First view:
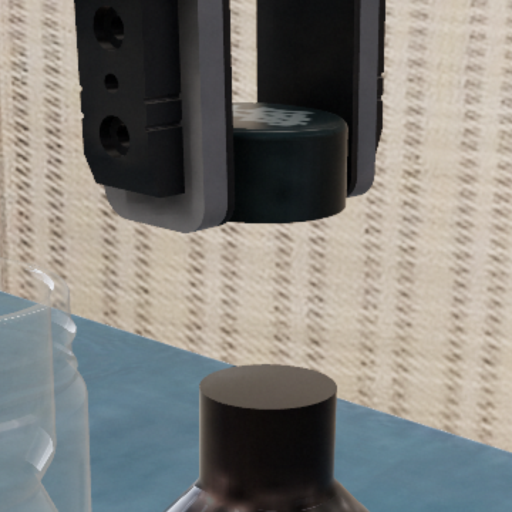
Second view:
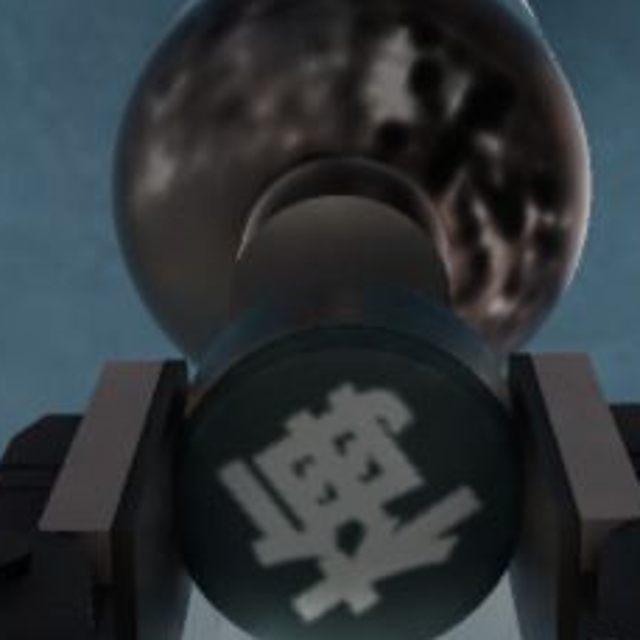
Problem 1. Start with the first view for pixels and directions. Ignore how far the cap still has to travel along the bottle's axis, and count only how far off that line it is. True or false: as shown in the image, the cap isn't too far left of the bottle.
False
